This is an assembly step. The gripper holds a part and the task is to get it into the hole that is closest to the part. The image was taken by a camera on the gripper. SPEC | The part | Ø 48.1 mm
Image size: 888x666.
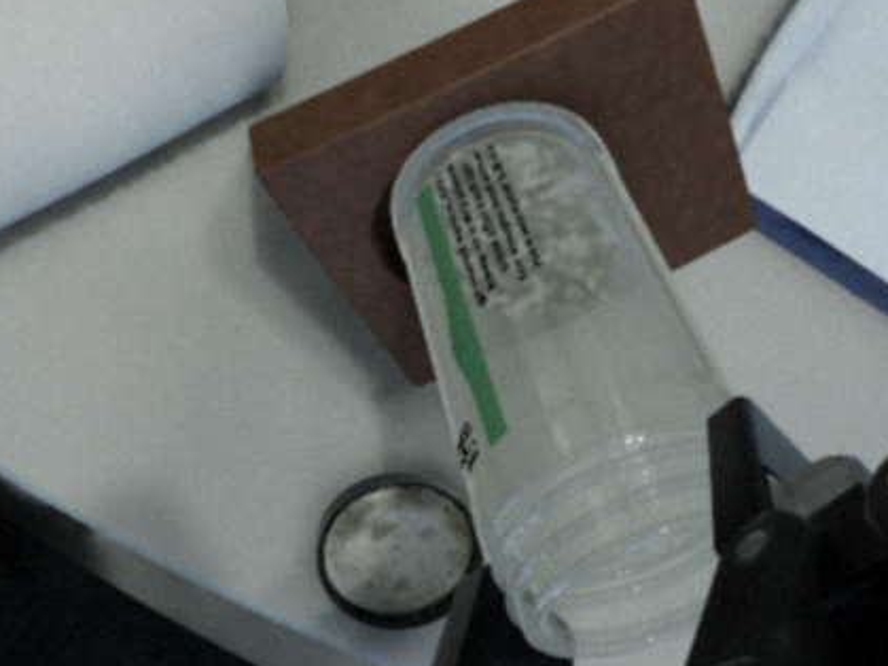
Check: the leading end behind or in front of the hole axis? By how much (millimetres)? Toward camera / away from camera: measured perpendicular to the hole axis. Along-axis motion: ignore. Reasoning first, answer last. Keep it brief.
Leading end at (500, 189), hole at (481, 216)
Gap along the axis ≈ 2.0 mm
Pushed straight in, it lands at (497, 183)
Its miss has a component of 24.8 px toward the viewer
Scale that way ≈ 3.18 px/mm
Offset = 24.8 / 3.18 = 7.8 mm
=> In front, 7.8 mm
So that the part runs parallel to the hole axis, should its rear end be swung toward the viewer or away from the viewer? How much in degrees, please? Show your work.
If it were straight, the part would be seen about 45° from end-on
It's seen about 43° from end-on
Its rear end leans 45 - 43 = 2° toward the viewer, so its leading end points away from the viewer
=> Away, 2 degrees
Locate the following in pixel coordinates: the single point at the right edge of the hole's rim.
(585, 173)
